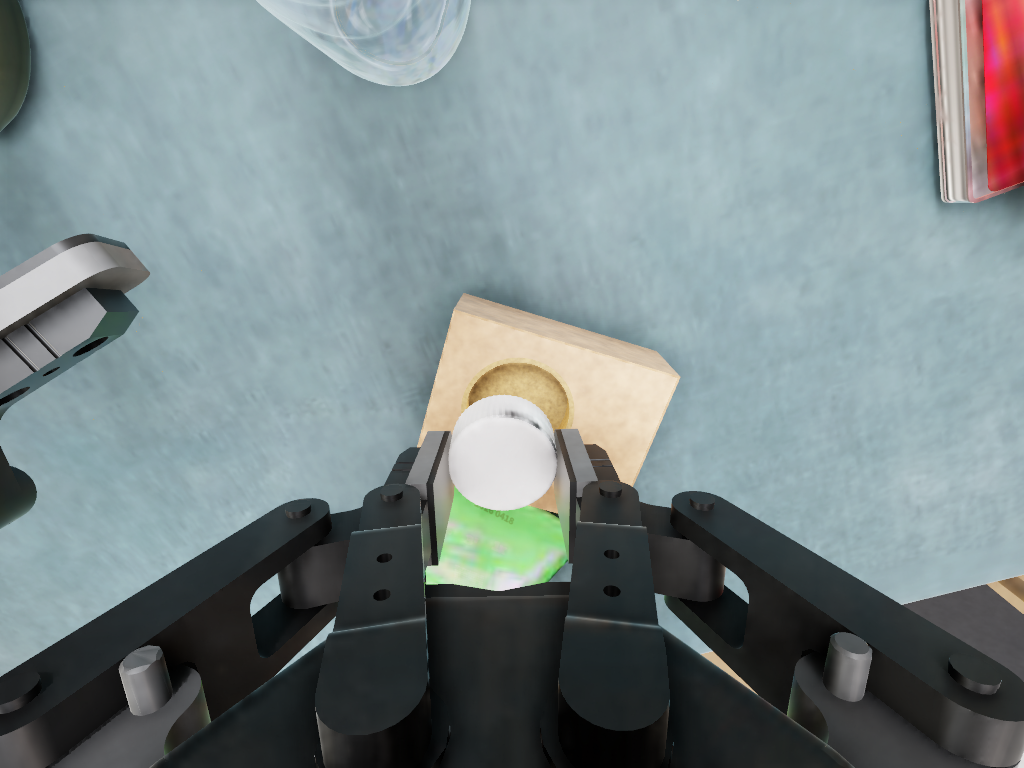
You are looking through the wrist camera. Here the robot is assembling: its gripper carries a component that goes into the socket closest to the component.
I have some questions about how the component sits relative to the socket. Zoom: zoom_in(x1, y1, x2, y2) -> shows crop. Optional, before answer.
zoom_in(430, 330, 690, 590)
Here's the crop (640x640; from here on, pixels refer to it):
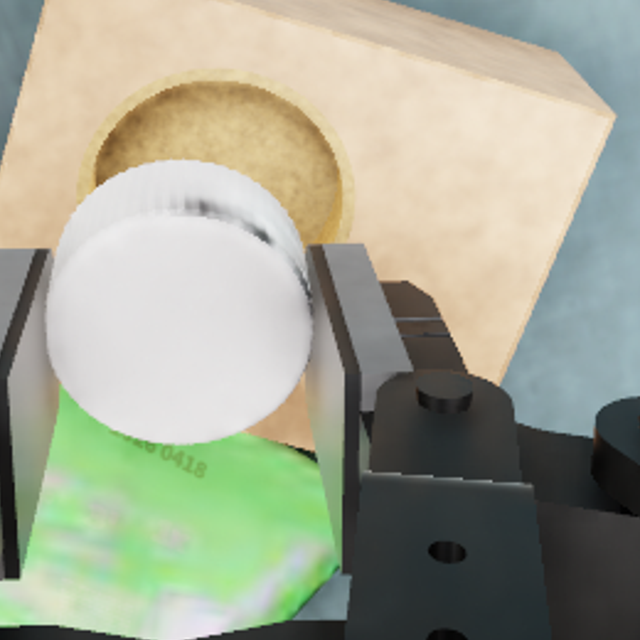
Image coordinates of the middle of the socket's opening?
[215, 201]
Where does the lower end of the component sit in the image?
[180, 269]
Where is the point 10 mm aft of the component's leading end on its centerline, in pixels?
[180, 309]
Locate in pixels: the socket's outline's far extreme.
[211, 315]
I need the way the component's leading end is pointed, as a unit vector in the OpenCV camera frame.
[-0.01, -0.39, 0.92]
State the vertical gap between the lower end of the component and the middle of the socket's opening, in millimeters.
26.7
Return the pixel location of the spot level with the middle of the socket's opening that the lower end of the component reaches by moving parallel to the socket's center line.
[185, 191]
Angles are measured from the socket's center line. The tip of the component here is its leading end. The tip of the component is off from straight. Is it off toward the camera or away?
toward
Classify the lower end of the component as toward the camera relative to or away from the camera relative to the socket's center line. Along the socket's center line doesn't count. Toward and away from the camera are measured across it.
toward
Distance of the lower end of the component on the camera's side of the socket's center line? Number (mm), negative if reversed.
1.6
